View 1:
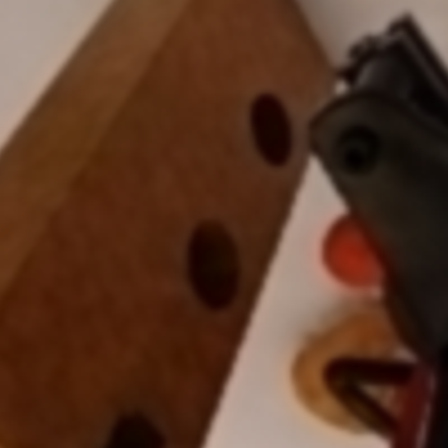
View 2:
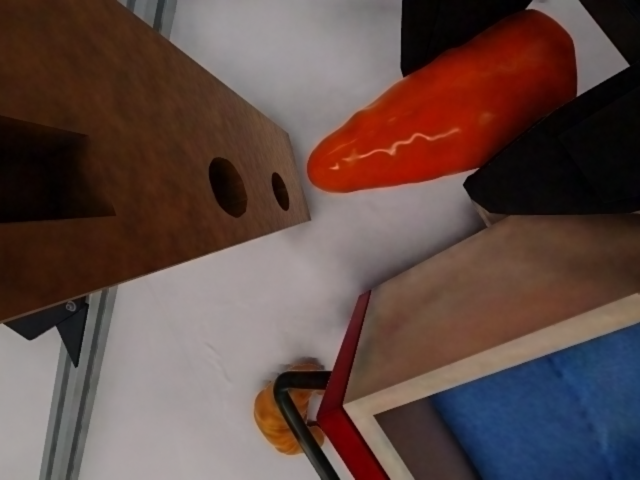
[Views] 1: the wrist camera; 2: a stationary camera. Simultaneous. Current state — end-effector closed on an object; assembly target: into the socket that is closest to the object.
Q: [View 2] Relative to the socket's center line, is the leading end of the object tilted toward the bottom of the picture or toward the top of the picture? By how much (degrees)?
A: 5 degrees down

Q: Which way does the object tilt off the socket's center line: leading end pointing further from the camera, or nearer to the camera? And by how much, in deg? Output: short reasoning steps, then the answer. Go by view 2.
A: If it were straight, the object would be seen about 77° from end-on
It's seen about 85° from end-on
Its back end leans 85 - 77 = 8° further from the camera, so its leading end points nearer to the camera
So: 8 degrees nearer

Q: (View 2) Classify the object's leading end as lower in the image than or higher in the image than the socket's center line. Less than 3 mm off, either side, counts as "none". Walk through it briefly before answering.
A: Leading end at (308, 177), socket at (229, 187)
Gap along the axis ≈ 24.7 mm
Pushed straight in, it lands at (233, 200)
Its miss has a component of 13.5 px toward the bottom of the picture
Scale that way ≈ 3.41 px/mm
Offset = 13.5 / 3.41 = 4.0 mm
So: lower
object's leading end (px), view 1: (326, 261)
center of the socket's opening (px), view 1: (214, 264)
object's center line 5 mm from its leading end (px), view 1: (347, 254)
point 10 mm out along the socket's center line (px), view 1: (255, 258)
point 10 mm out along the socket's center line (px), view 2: (258, 177)
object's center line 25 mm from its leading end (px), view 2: (394, 141)
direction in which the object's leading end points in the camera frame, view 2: [-0.93, 0.35, 0.14]
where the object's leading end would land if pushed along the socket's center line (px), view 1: (223, 277)
